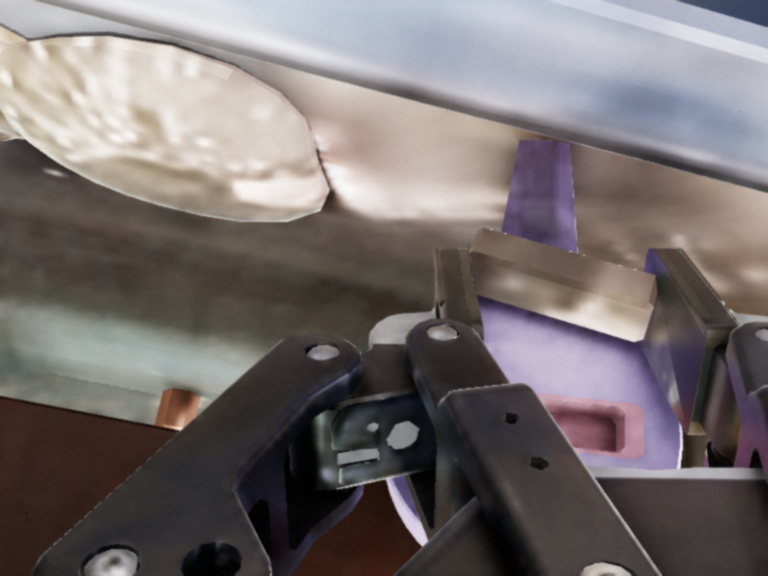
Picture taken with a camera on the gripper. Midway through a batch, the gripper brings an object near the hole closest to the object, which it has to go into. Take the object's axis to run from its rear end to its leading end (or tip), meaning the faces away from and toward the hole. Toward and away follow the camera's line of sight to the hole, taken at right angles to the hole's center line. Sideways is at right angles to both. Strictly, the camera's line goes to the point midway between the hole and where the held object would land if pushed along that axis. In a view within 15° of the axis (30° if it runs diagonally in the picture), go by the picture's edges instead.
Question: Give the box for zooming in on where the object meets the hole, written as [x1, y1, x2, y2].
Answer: [310, 130, 690, 510]
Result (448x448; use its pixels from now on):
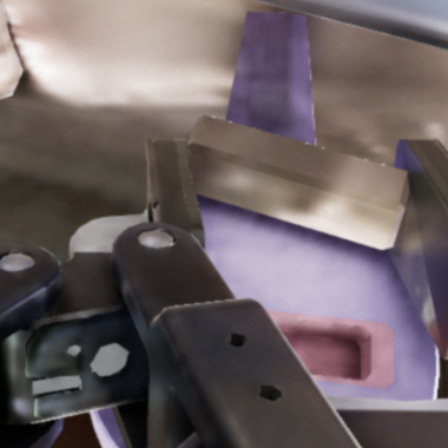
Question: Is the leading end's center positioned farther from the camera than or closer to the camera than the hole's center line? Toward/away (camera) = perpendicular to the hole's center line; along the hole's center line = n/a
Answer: Farther
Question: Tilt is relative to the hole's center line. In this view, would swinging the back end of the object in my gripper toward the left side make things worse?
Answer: Yes
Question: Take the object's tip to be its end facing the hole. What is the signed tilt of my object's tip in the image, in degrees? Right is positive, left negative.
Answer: 3°
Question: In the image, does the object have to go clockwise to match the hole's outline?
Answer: No.
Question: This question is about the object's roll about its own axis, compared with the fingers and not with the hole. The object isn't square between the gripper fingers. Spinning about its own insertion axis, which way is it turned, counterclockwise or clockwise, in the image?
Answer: clockwise
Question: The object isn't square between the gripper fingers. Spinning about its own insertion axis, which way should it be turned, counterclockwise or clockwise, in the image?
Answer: counterclockwise
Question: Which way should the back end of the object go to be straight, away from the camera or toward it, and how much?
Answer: Toward the camera, 9 degrees.
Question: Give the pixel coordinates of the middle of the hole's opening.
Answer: (257, 340)
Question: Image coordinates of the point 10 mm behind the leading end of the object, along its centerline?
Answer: (297, 172)
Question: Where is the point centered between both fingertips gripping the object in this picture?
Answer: (284, 188)
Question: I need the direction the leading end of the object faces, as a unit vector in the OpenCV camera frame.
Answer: [0.04, 0.58, 0.81]
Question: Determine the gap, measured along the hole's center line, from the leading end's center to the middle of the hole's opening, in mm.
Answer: 3.6
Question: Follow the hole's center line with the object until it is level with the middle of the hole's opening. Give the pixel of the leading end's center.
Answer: (287, 213)
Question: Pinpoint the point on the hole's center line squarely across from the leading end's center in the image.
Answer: (259, 334)
